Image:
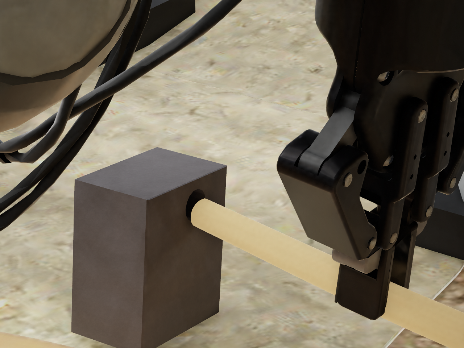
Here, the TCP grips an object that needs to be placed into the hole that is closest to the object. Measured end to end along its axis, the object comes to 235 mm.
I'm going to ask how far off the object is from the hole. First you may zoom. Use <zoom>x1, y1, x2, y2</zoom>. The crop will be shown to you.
<zoom>150, 130, 300, 280</zoom>
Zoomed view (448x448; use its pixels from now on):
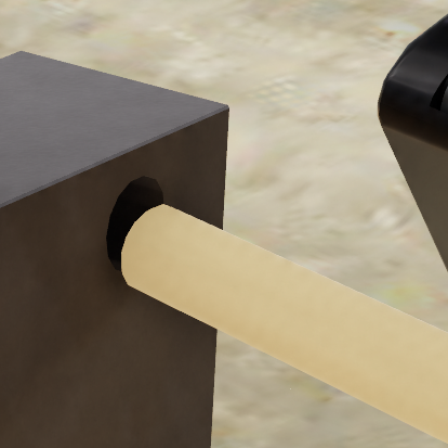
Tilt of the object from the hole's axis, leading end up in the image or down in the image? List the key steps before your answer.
Leading end at [143, 243]
30 mm back along its center line: [299, 311]
If it were straight, that would be at [306, 289]
The difference has a component of 23.4 px down in the image
At about 6.6 px/mm, that's 23.4 / 6.6 = 3.5 mm
Its tail end leans asin(3.5 / 30) = 7° that way, so its leading end points up in the image
Answer: Up
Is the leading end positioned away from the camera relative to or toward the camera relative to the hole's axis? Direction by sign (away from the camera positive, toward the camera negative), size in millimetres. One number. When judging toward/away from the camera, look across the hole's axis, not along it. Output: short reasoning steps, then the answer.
Leading end at [143, 243], hole at [135, 223]
Gap along the axis ≈ 0.8 mm
Pushed straight in, it lands at [139, 242]
Its miss has a component of 8.9 px away from the camera
Scale that way ≈ 3.36 px/mm
Offset = 8.9 / 3.36 = 2.6 mm
Answer: 2.6
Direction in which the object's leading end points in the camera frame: [-0.80, -0.33, 0.50]
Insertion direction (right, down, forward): [-0.83, -0.22, 0.51]
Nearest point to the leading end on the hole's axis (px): [139, 225]
